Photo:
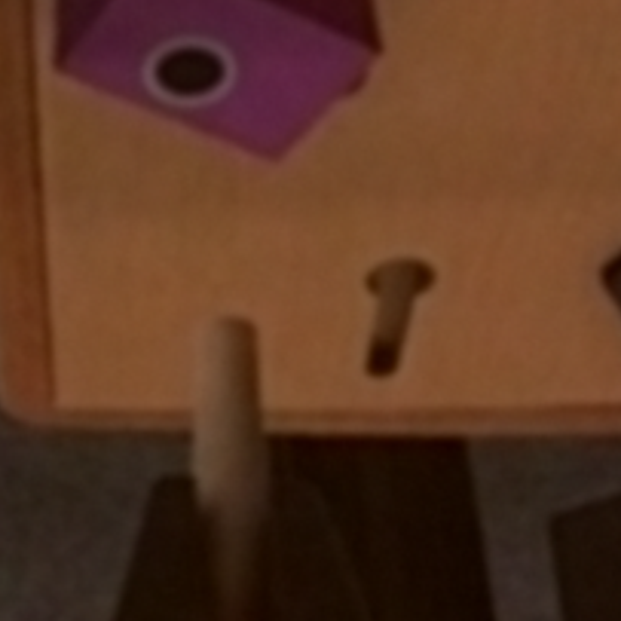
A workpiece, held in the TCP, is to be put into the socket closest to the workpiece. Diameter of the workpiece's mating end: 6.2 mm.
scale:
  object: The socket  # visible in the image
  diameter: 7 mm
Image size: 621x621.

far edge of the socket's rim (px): (191, 98)
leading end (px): (229, 332)

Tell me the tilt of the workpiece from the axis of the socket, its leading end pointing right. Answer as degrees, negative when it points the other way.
+3

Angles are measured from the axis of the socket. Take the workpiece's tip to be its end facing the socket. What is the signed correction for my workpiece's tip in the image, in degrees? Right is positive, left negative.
-3°
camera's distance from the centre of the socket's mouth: 15.6 cm

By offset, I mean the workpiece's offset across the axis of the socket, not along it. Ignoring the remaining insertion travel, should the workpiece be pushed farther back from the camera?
No.
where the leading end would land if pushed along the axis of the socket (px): (213, 114)
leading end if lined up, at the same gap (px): (202, 292)
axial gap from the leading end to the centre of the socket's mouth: 27 mm
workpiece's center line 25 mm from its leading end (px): (228, 592)

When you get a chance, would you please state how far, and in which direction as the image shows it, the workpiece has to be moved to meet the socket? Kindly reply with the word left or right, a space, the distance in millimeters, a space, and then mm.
left 2 mm

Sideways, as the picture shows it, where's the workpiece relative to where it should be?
Too far right
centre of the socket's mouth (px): (189, 72)

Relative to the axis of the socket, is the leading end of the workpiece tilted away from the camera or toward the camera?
toward

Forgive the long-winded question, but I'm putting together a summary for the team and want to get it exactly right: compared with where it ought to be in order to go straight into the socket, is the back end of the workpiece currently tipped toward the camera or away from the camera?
Away
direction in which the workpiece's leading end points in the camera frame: [0.02, -0.74, 0.67]
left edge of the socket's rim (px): (153, 74)
